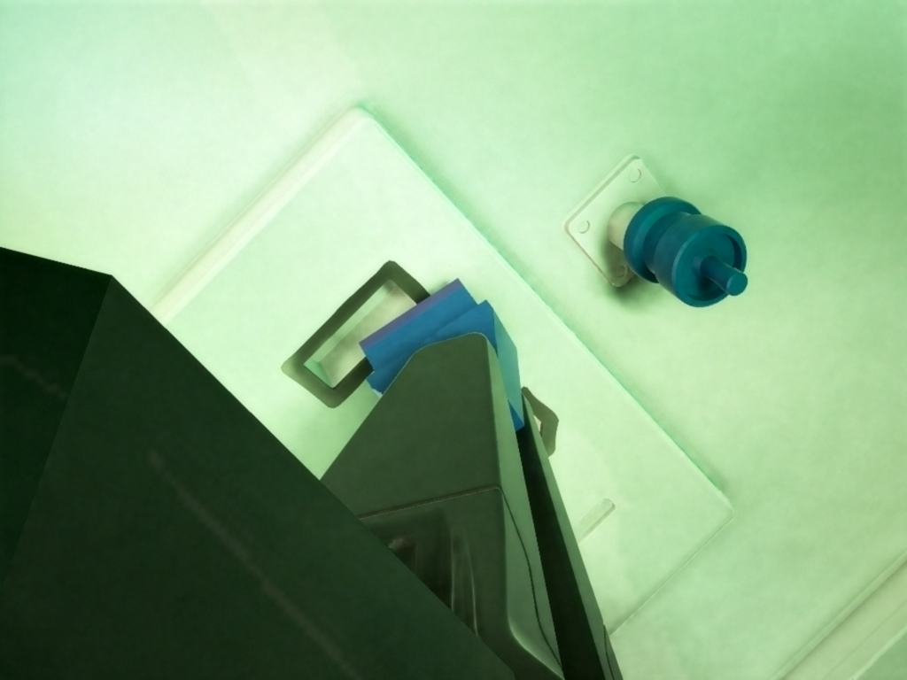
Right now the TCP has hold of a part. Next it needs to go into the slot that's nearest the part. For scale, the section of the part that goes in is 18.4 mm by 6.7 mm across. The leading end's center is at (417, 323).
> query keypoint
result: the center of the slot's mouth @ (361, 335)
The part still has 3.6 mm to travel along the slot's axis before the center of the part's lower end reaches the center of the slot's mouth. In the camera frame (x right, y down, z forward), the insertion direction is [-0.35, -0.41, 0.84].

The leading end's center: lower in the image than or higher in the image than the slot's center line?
higher

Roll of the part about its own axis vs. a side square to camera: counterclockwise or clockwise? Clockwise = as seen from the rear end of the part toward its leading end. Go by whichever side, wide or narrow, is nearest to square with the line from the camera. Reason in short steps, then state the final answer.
Across its leading end, its midline runs from (368, 355) to (466, 290)
Square to the camera, that would run from (367, 354) to (467, 292)
So it's rolled about 3° counterclockwise
=> counterclockwise

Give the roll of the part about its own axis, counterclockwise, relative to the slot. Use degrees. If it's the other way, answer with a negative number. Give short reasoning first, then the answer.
Across its leading end, its midline runs from (368, 355) to (466, 290)
Matched to the slot, that would run from (374, 361) to (461, 284)
So it's rolled about 10° clockwise
=> -10

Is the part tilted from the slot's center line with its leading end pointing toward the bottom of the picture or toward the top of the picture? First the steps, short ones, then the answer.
Leading end at (417, 323)
10 mm back along its center line: (440, 360)
If it were straight, that would be at (438, 349)
The difference has a component of 11.2 px toward the bottom of the picture
At about 6.04 px/mm, that's 11.2 / 6.04 = 1.9 mm
Its rear end leans asin(1.9 / 10) = 11° that way, so its leading end points toward the top of the picture
=> up
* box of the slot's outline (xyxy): [301, 277, 420, 391]
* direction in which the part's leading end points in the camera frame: [-0.36, -0.56, 0.74]
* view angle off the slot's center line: 29 degrees
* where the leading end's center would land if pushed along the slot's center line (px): (410, 314)
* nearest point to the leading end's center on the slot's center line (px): (367, 344)
